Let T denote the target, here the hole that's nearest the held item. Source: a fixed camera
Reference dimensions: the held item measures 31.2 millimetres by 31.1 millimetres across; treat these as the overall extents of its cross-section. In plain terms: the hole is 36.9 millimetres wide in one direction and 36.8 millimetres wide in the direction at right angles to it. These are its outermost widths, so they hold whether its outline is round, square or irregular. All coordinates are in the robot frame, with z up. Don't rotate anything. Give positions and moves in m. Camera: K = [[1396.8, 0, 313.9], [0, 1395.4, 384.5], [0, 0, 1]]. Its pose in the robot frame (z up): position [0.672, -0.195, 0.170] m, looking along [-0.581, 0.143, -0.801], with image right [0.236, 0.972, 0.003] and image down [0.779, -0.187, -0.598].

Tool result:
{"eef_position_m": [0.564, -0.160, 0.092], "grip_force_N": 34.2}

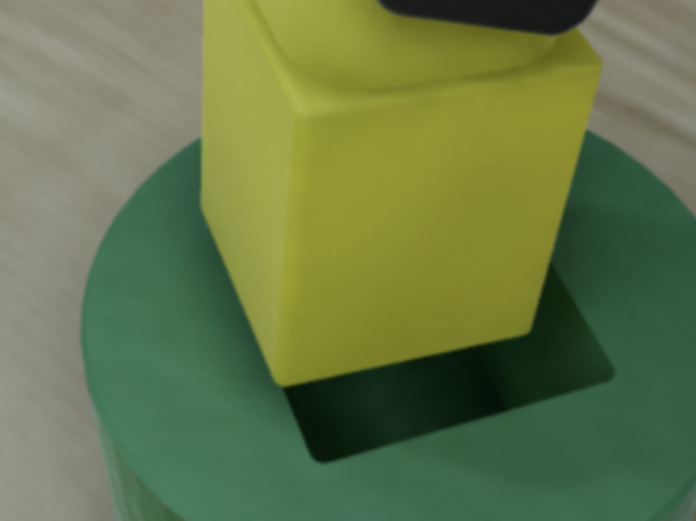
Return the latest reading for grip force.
34.2 N

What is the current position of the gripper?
[0.564, -0.160, 0.092]
